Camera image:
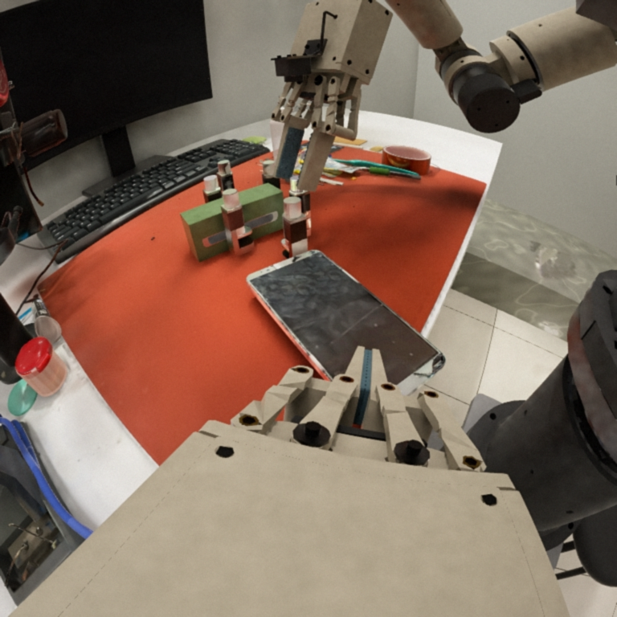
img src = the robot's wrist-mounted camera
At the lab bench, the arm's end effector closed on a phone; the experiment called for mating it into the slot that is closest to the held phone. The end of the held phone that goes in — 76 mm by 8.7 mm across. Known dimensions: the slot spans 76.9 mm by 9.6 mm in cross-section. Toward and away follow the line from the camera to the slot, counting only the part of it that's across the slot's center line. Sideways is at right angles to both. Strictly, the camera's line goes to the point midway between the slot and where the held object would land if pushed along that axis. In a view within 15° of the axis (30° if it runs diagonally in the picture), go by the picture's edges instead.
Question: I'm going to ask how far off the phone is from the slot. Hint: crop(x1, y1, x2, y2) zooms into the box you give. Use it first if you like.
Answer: crop(130, 130, 480, 480)
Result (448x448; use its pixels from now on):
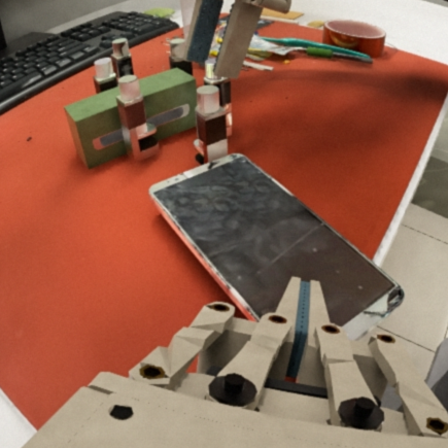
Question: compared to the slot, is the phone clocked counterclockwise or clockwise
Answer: clockwise
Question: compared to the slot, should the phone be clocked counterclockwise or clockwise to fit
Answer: counterclockwise
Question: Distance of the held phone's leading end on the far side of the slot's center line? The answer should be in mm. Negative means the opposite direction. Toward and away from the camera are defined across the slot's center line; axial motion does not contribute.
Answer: 3
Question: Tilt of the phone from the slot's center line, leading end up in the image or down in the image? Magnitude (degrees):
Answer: up, 1°
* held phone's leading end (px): (194, 172)
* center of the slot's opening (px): (143, 125)
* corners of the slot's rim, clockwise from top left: (99, 137), (182, 106), (183, 115), (101, 147)
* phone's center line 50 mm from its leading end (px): (235, 212)
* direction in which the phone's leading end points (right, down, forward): [-0.56, -0.58, 0.59]
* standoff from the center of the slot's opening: 78 mm
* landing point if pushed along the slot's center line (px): (145, 127)
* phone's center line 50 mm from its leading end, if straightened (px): (237, 211)
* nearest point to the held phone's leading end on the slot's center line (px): (192, 170)
